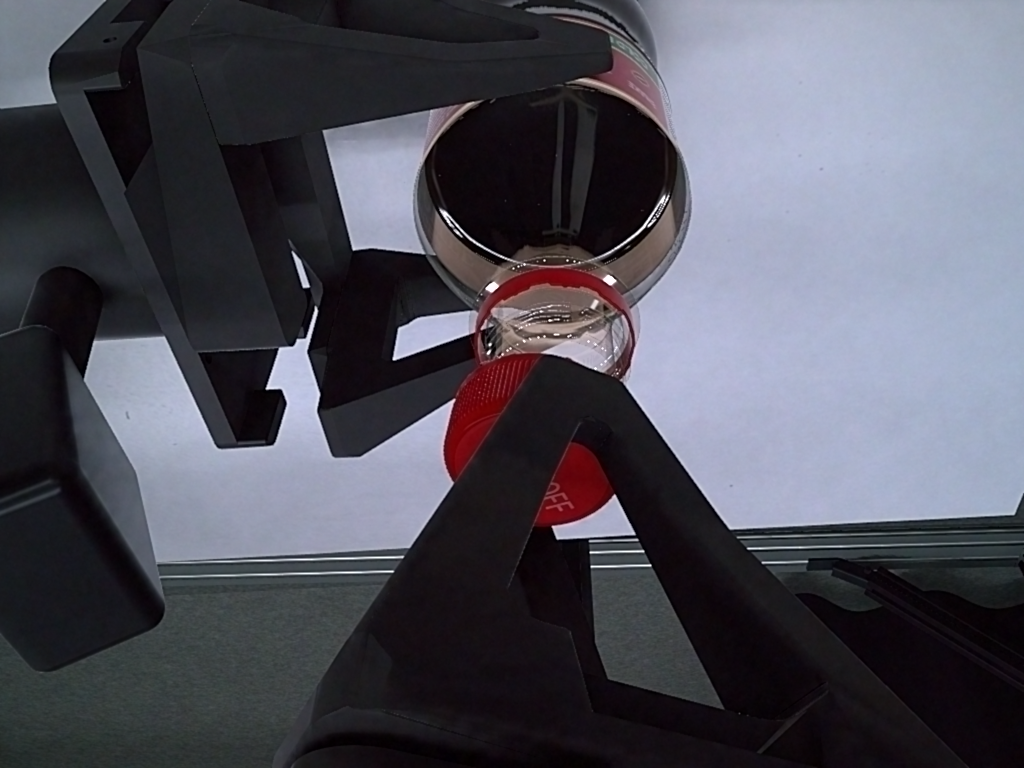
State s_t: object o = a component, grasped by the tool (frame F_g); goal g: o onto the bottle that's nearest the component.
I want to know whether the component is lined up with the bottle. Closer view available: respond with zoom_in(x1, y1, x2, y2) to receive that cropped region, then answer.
zoom_in(400, 260, 700, 560)
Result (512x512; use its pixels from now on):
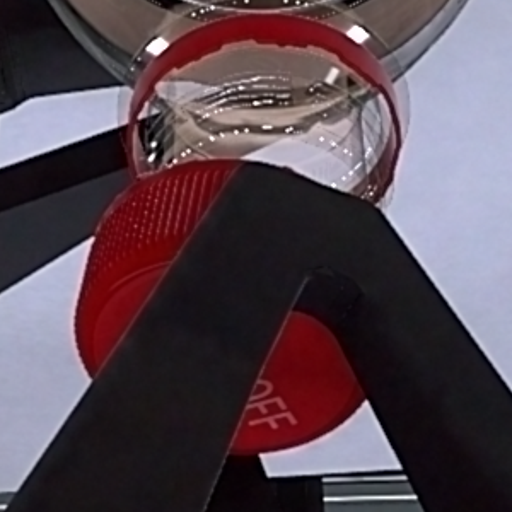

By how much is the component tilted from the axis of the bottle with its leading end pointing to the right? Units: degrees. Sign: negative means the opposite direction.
7

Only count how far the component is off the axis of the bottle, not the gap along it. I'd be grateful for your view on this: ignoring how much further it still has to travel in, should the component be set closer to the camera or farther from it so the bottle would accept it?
closer

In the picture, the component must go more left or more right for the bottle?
More right

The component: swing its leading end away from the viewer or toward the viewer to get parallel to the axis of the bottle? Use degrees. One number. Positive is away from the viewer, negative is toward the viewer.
-3

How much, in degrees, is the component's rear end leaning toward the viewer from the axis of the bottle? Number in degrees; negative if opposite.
3

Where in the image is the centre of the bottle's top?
(265, 219)

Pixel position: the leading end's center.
(238, 271)

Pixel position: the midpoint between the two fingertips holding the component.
(234, 291)

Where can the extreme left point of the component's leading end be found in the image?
(93, 262)

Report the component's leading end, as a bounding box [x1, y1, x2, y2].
[93, 154, 387, 375]

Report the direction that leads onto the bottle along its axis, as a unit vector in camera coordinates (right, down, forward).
[0.02, -0.67, 0.74]

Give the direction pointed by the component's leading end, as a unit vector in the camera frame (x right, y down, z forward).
[0.14, -0.64, 0.76]

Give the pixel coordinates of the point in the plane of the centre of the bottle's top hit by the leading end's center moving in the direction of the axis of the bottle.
(238, 224)
